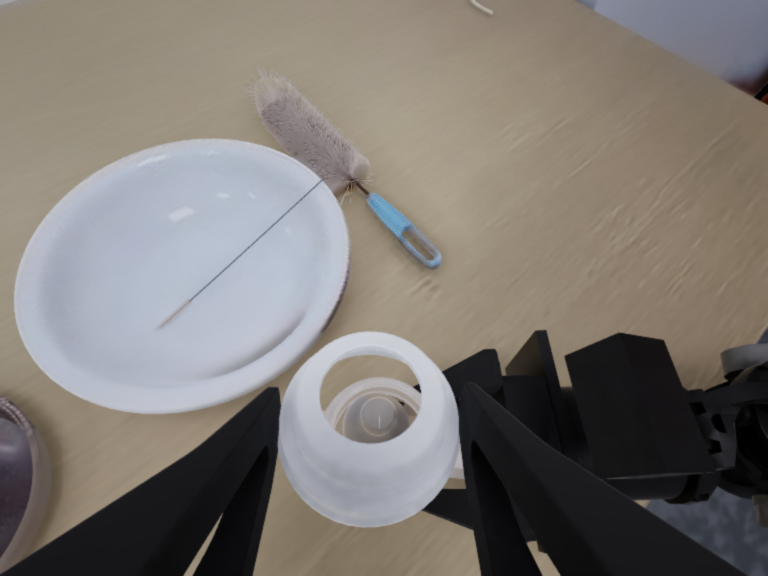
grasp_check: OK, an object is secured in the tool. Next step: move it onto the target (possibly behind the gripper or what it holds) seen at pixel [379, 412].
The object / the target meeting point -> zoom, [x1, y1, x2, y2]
[200, 246, 530, 576]
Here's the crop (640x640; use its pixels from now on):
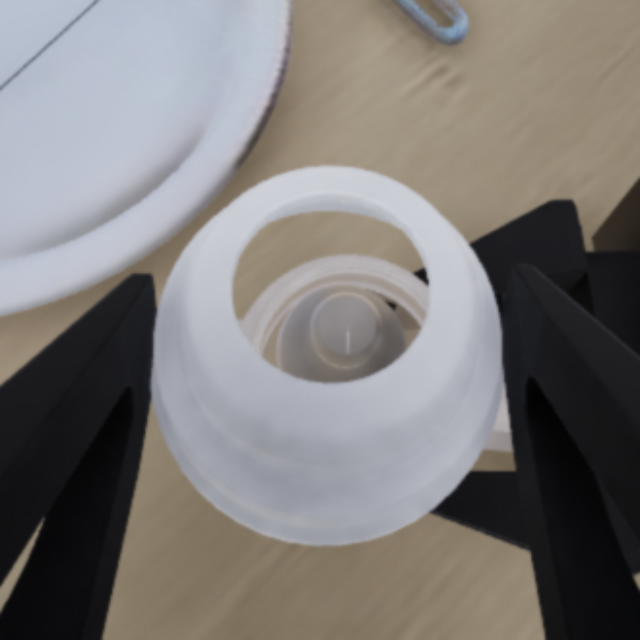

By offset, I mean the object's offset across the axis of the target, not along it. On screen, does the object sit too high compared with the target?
No

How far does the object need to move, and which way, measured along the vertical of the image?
5.7 mm toward the top

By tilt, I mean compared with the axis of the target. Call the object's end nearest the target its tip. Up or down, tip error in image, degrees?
Down 10°

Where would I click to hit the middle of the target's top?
(347, 323)

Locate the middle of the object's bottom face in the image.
(328, 347)

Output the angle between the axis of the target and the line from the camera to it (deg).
12°

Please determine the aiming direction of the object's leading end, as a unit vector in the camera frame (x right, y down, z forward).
[-0.05, 0.62, 0.78]

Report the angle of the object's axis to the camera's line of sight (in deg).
20°

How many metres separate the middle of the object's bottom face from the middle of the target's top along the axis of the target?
Unclear from nearly end-on: about 0.0000 to 0.0120 m. A side view would settle it.

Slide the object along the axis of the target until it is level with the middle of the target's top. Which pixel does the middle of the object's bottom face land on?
(327, 359)

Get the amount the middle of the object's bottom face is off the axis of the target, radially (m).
0.0066 m
